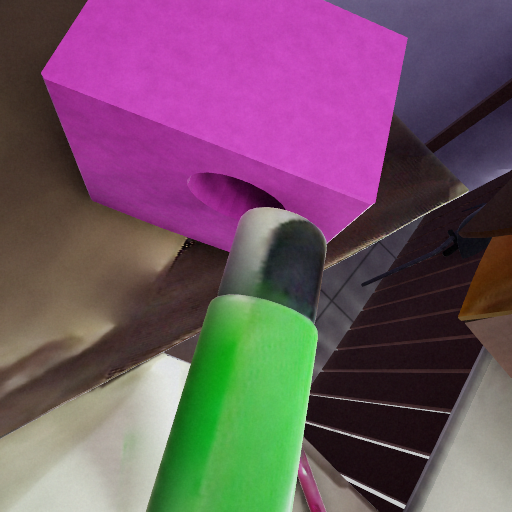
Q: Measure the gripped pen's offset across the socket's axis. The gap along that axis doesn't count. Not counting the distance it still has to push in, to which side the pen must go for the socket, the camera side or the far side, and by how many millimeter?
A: To the far side, 9 mm.

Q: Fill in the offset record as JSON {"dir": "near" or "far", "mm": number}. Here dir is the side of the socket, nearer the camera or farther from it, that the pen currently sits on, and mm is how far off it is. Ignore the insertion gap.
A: {"dir": "near", "mm": 9}

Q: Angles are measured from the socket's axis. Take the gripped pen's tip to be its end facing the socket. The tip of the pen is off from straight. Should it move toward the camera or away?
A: toward

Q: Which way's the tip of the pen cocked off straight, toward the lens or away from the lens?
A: Away

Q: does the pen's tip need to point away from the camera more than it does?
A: no

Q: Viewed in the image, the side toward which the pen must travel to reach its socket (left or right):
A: Left

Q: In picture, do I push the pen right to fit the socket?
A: No

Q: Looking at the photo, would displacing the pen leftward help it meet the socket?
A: Yes

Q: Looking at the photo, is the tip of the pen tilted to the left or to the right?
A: To the left.

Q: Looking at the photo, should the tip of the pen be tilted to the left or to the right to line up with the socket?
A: To the right.
